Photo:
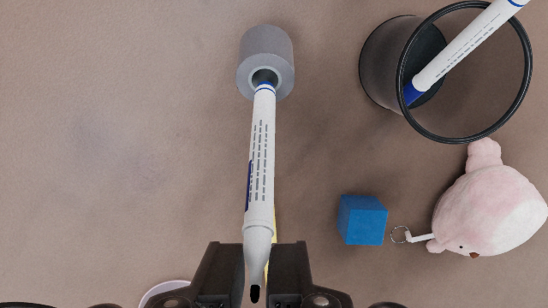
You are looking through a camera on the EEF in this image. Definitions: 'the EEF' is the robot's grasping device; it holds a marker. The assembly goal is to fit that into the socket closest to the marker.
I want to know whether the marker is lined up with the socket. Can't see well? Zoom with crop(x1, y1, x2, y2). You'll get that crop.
crop(220, 50, 320, 150)
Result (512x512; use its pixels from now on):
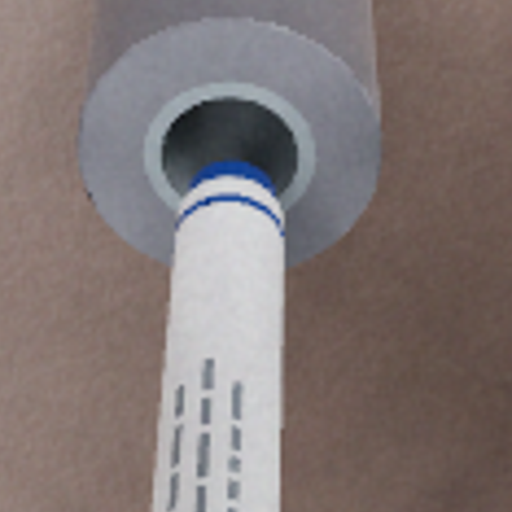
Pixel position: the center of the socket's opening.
(229, 157)
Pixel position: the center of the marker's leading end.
(231, 194)
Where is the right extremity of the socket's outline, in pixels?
(298, 159)
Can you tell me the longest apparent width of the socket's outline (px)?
137 px
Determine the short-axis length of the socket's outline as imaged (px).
116 px
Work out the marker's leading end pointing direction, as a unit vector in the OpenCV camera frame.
[0.02, -0.74, 0.67]
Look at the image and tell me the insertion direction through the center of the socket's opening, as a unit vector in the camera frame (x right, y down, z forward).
[0.00, -0.71, 0.71]
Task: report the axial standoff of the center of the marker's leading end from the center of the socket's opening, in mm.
8.1 mm
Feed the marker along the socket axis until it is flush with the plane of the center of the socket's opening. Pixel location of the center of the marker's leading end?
(232, 158)
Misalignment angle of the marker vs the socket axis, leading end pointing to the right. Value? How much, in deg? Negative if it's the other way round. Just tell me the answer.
1
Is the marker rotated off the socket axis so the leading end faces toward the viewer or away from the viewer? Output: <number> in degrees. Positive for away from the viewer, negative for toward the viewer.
-3
